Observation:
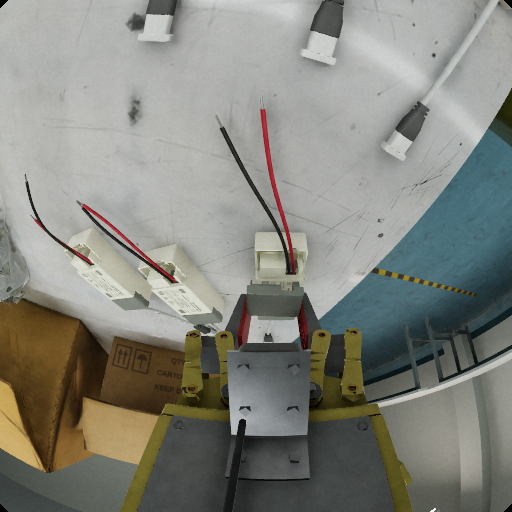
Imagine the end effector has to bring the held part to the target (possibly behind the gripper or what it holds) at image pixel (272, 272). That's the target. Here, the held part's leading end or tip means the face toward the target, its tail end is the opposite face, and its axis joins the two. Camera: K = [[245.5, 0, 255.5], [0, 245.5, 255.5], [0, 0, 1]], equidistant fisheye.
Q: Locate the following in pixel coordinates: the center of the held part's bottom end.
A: [273, 290]

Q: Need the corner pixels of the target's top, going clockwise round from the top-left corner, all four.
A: [259, 267], [285, 267], [284, 277], [259, 277]

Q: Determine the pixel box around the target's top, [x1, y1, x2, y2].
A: [259, 267, 285, 277]

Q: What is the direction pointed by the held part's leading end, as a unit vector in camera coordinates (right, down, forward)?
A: [0.04, -0.63, 0.77]

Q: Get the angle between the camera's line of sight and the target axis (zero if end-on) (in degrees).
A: 54.4°

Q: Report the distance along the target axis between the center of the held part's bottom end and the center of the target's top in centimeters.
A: 1.24 cm

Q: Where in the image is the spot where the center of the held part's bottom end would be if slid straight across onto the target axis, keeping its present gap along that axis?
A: [272, 286]

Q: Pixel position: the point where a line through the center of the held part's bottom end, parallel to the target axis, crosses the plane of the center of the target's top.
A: [273, 276]

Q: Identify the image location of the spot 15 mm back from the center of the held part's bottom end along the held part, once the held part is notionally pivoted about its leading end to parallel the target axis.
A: [274, 307]

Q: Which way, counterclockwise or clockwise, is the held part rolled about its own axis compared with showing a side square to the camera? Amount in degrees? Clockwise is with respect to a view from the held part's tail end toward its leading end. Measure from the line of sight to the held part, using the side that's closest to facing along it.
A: clockwise, 4.7°

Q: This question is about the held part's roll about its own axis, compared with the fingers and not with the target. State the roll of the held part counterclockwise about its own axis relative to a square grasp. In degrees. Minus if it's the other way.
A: -5.3

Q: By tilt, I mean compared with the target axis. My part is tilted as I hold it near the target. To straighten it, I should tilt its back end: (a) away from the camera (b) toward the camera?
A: a

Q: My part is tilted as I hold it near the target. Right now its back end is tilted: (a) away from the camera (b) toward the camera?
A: b

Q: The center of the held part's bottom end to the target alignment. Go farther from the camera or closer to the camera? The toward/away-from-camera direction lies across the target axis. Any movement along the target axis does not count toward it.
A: closer

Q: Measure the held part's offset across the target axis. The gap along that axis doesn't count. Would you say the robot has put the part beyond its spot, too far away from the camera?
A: Yes
